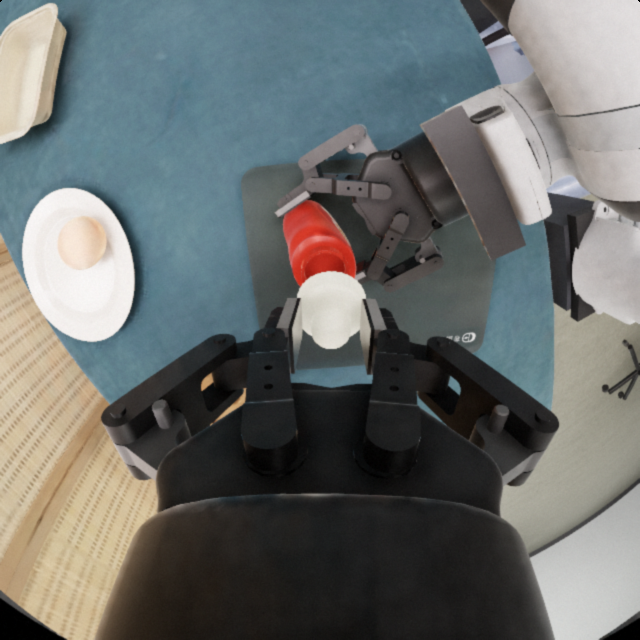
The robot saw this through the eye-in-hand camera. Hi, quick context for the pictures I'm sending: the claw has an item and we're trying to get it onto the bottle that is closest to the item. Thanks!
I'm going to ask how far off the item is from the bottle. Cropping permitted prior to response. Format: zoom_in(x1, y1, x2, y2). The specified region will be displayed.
zoom_in(270, 240, 400, 370)
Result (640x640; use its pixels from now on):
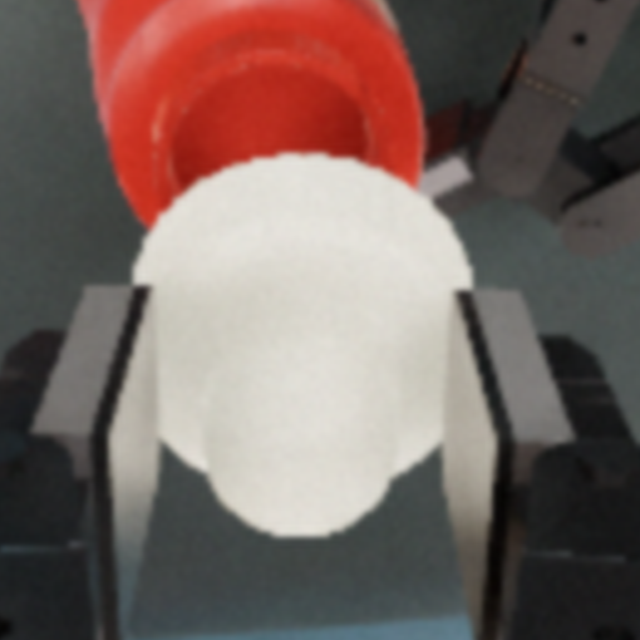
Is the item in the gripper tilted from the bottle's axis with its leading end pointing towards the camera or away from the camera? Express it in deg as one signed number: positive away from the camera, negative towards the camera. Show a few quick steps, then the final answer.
Leading end at (302, 300)
30 mm back along its center line: (299, 476)
If it were straight, that would be at (326, 417)
The difference has a component of 56.7 px away from the camera
At about 9.1 px/mm, that's 56.7 / 9.1 = 6.2 mm
Its tail end leans asin(6.2 / 30) = 12° that way, so its leading end points towards the camera
So: -12
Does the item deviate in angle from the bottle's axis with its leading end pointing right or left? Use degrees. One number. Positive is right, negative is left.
7
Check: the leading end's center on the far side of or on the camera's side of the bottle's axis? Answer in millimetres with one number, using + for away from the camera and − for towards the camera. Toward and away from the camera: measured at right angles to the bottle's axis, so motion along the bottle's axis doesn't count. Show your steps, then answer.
Leading end at (302, 300), bottle at (273, 166)
Gap along the axis ≈ 21.9 mm
Pushed straight on, it lands at (288, 235)
Its miss has a component of 70.8 px away from the camera
Scale that way ≈ 7.52 px/mm
Offset = 70.8 / 7.52 = 9.4 mm
So: 9.4
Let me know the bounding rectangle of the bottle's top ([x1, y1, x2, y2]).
[153, 49, 392, 277]
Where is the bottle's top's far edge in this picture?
(296, 276)
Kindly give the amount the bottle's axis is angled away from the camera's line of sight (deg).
17°
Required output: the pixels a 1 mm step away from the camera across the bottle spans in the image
7.6
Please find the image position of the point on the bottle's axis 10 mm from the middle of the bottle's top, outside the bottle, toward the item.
(278, 190)
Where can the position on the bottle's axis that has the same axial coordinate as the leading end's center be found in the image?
(285, 223)
